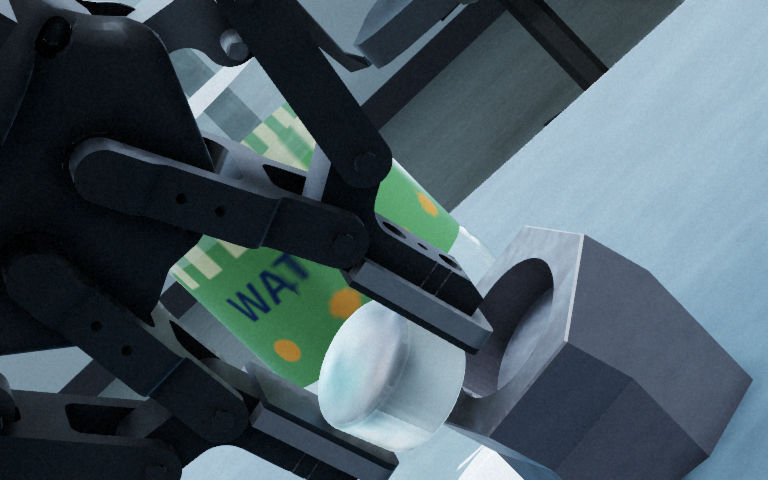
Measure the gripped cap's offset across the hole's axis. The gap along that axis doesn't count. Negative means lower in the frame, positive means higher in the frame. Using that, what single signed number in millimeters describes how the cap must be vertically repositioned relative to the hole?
+22 mm
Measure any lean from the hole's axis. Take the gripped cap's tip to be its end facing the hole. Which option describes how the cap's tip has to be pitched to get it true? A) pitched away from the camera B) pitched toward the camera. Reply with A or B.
B
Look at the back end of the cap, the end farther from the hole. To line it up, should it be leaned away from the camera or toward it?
Away
